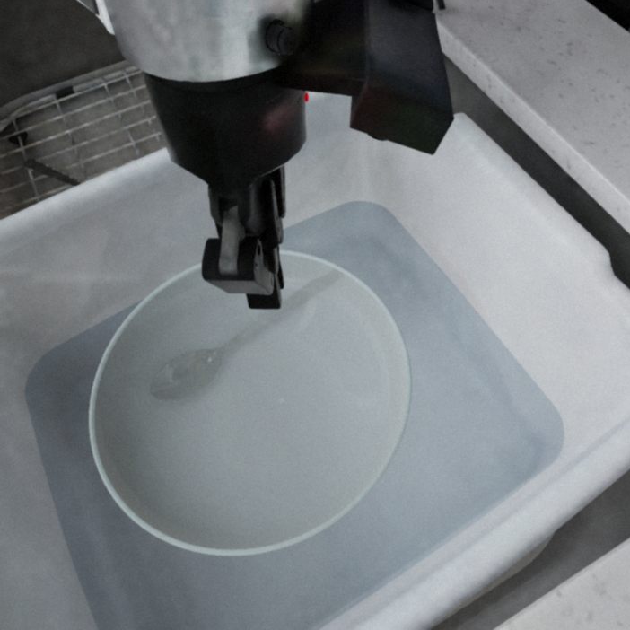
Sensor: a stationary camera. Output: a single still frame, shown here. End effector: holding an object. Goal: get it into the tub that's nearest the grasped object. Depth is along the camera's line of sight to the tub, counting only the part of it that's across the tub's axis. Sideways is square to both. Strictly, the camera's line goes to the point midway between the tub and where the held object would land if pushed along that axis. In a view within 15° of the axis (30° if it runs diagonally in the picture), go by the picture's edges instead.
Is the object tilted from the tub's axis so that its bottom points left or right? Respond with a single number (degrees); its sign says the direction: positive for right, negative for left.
1
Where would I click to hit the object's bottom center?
(270, 419)
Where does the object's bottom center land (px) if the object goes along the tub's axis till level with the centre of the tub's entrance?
(271, 420)
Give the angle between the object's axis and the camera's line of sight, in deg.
22 degrees
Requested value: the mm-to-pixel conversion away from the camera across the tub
1.4
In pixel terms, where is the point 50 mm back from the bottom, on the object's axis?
(255, 390)
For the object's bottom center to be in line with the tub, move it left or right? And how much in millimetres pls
right, 11 mm
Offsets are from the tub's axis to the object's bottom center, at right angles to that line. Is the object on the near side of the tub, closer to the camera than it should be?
Yes
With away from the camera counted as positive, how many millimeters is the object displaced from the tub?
-12 mm
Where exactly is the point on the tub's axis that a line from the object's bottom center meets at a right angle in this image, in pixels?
(278, 396)
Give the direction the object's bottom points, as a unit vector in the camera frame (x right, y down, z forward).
[0.07, 0.53, 0.84]
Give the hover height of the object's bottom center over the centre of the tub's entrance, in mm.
3 mm
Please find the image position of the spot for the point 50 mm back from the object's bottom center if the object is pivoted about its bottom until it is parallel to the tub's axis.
(256, 390)
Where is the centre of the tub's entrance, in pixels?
(279, 398)
